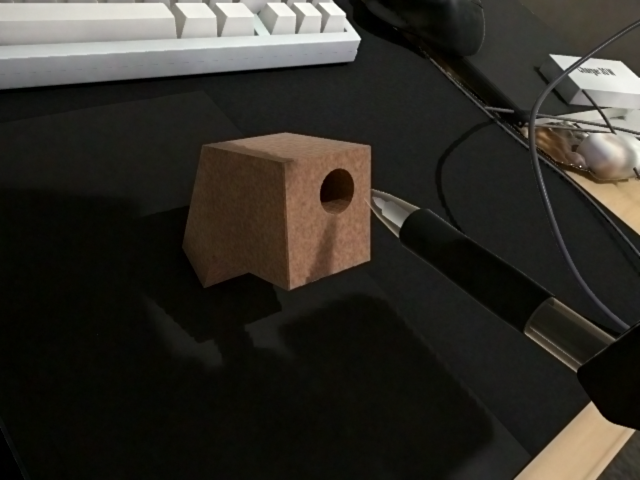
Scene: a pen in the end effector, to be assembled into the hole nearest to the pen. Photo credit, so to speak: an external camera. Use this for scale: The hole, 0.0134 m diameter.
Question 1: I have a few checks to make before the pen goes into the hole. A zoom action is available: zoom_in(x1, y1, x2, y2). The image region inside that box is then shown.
zoom_in(290, 110, 490, 310)
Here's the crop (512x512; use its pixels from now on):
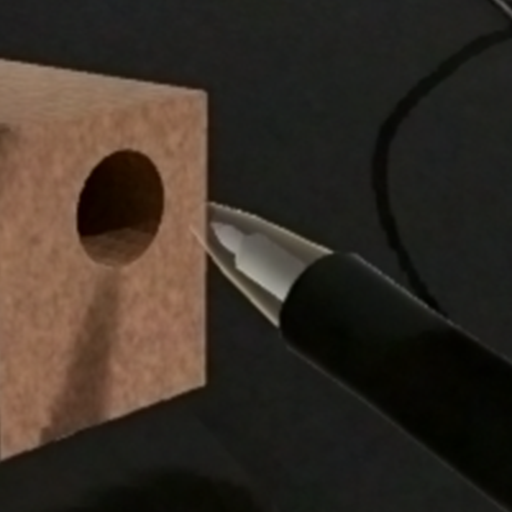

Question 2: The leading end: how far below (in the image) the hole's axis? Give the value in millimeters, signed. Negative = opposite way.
-1.3

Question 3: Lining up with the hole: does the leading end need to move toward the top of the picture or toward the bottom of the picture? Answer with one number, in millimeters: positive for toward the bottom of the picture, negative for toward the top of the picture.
1.3

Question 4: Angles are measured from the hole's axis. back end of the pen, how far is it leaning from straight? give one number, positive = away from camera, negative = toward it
+5°

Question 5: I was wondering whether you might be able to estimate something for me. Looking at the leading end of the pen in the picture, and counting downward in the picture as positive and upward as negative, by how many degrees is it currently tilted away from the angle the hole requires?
-17°

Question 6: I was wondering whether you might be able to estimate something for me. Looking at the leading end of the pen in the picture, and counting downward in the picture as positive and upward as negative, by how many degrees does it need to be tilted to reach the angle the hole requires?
+17°

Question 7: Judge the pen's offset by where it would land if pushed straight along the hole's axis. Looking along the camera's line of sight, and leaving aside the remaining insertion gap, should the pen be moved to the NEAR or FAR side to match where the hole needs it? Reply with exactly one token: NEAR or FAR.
NEAR

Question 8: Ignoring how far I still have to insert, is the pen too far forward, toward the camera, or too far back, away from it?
It's too far back.

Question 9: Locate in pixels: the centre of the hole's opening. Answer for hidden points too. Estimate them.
(121, 209)

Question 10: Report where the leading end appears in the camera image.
(202, 216)

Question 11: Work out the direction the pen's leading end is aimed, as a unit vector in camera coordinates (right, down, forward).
[-0.61, -0.52, 0.60]

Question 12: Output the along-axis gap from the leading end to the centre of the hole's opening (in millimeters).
11.3 mm

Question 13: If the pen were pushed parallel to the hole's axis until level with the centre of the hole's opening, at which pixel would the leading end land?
(129, 199)
